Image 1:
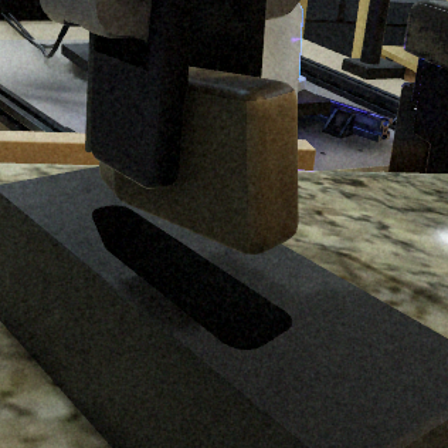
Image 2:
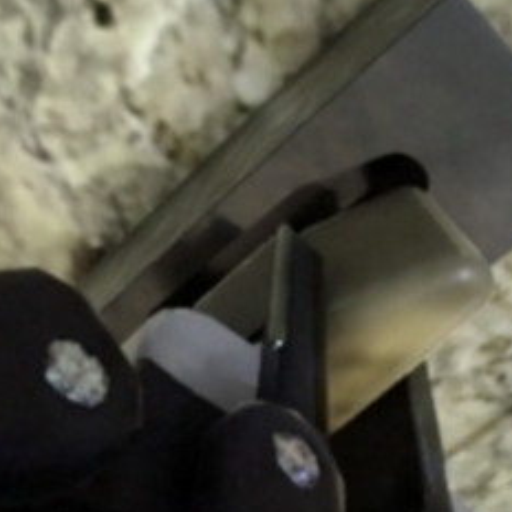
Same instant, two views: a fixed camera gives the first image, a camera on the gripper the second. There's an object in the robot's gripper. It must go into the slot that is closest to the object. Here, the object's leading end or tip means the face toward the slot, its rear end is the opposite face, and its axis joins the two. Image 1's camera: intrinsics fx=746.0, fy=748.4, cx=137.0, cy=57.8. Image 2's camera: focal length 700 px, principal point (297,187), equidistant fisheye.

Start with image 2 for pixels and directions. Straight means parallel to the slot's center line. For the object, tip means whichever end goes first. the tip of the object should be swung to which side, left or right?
right
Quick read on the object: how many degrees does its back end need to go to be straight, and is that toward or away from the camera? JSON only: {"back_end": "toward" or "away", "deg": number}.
{"back_end": "away", "deg": 7}
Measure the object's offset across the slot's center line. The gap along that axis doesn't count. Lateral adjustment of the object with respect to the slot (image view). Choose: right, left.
Left
